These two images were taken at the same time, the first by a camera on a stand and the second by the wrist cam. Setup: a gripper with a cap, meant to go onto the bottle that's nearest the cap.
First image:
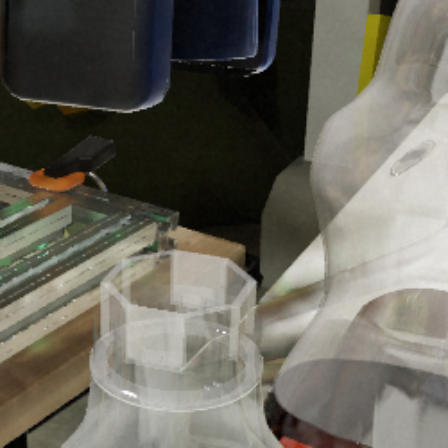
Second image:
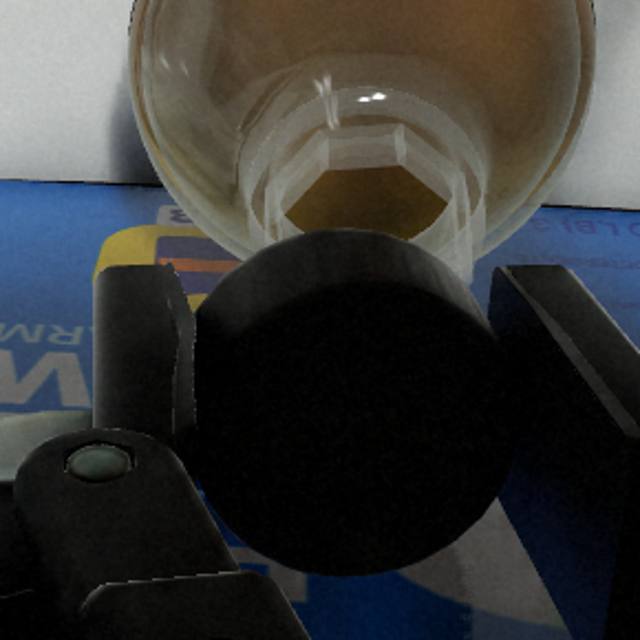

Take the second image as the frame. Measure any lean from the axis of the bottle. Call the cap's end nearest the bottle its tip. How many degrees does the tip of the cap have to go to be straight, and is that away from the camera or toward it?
3°, toward the camera

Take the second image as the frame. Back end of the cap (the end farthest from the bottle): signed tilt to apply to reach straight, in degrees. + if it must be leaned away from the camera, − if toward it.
3°

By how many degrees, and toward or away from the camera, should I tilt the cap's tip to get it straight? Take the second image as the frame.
3 degrees, toward the camera.

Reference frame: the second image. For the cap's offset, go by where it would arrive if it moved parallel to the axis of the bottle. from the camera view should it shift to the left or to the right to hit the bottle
to the right

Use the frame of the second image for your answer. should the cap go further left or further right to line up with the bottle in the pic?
further right

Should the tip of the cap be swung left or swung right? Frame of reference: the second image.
It should be swung right.

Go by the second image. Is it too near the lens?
Yes

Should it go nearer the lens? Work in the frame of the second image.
No
